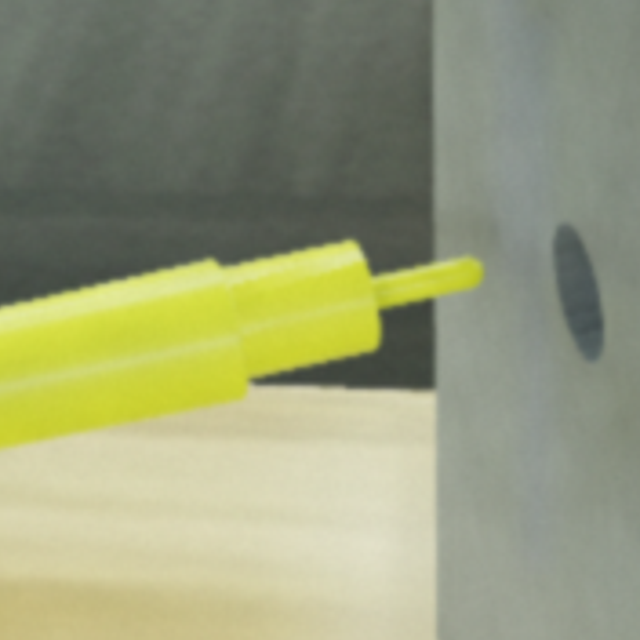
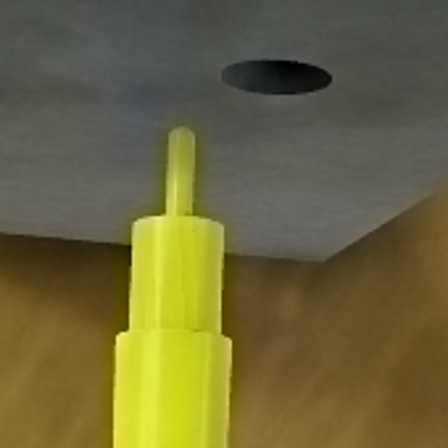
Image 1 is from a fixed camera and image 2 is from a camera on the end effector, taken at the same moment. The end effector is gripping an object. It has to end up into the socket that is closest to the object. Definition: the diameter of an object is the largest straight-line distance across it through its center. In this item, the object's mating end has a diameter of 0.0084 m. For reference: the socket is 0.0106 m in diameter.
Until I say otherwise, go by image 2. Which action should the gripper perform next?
Move the object 8.6 mm right and 1.9 mm toward the camera. Then push it straight in.
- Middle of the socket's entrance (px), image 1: (578, 292)
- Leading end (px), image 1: (482, 269)
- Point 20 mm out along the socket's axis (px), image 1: (317, 354)
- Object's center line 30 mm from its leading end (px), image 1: (101, 352)
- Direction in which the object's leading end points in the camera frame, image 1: [0.96, -0.22, 0.19]
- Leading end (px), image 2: (182, 127)
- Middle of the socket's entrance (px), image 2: (275, 77)
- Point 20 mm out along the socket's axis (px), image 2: (265, 287)
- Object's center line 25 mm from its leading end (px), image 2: (172, 388)
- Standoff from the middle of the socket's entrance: 4.7 mm
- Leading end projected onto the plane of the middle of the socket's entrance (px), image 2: (184, 79)
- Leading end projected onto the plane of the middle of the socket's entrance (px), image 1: (540, 256)

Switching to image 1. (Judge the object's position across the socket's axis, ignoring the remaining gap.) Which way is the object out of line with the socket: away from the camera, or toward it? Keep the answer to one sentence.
It is out of line away from the camera.

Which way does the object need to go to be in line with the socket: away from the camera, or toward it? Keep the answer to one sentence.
It needs to go toward the camera.
